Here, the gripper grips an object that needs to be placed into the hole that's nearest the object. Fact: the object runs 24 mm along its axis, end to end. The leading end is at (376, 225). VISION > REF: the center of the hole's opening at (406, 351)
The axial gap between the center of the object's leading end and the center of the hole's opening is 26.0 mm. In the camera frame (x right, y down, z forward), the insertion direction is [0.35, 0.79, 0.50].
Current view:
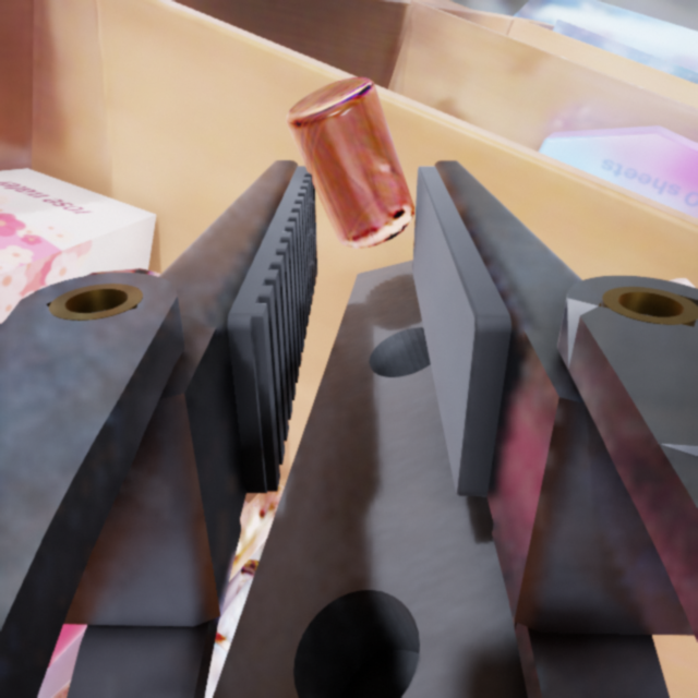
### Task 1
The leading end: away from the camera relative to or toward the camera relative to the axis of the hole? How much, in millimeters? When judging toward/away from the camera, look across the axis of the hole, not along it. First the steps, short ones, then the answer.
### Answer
Leading end at (376, 225), hole at (406, 351)
Gap along the axis ≈ 26.0 mm
Pushed straight in, it lands at (417, 337)
Its miss has a component of 9.1 px away from the camera
Scale that way ≈ 2.58 px/mm
Offset = 9.1 / 2.58 = 3.5 mm
Final answer: Away, 3.5 mm
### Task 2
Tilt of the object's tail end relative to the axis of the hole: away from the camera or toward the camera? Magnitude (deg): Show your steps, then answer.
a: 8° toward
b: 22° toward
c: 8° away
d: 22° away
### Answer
Leading end at (376, 225)
20 mm back along its center line: (337, 123)
If it were straight, that would be at (338, 119)
The difference has a component of 3.0 px toward the camera
At about 1.13 px/mm, that's 3.0 / 1.13 = 2.7 mm
Its tail end leans asin(2.7 / 20) = 8° that way, so its leading end points away from the camera
Final answer: a
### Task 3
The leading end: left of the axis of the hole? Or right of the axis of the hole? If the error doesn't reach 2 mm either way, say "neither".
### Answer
Right
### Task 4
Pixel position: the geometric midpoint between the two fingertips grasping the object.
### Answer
(365, 224)
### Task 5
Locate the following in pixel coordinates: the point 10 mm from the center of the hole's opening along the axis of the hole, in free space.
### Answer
(391, 310)
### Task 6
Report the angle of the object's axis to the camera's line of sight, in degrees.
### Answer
62°
